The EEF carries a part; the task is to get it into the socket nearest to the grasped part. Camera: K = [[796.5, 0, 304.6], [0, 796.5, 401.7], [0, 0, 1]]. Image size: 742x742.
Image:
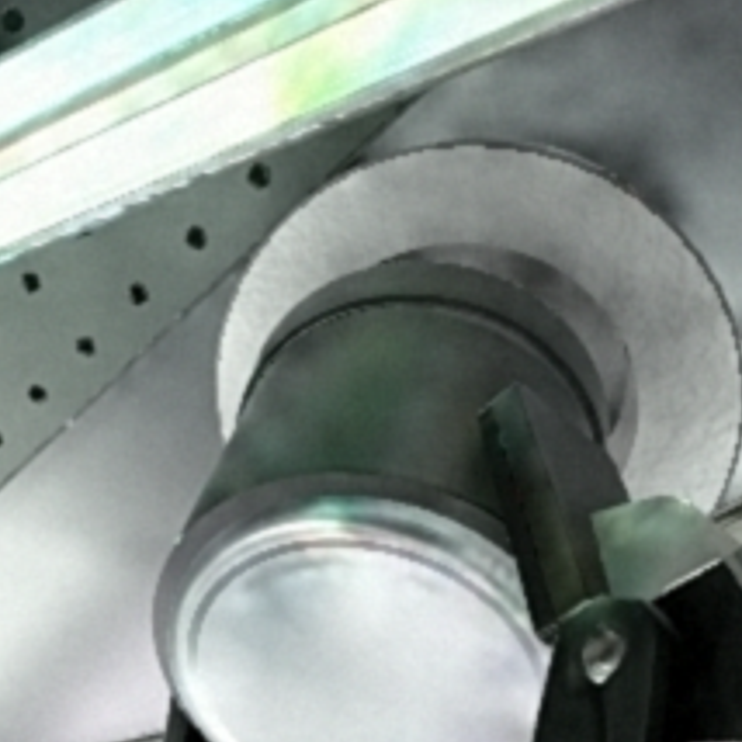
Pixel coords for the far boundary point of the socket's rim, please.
(406, 553)
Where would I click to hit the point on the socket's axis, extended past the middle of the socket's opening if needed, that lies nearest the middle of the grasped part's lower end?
(447, 443)
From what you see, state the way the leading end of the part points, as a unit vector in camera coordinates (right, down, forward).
[0.22, -0.43, 0.87]
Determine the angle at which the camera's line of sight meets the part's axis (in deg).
28°
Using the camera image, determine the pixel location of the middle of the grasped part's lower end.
(419, 433)
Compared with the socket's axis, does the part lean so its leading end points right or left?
left
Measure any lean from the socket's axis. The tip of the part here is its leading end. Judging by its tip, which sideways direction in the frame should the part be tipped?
Right
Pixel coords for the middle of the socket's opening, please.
(456, 414)
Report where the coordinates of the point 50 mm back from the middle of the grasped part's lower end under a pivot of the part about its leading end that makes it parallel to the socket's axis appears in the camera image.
(373, 548)
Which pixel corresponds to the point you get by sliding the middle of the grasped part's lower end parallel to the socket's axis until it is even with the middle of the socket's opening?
(430, 405)
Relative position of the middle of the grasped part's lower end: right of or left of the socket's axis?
left
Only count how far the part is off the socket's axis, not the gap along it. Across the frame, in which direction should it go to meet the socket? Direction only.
right
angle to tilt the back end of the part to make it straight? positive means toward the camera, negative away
+6°
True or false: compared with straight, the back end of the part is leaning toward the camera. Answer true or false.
false
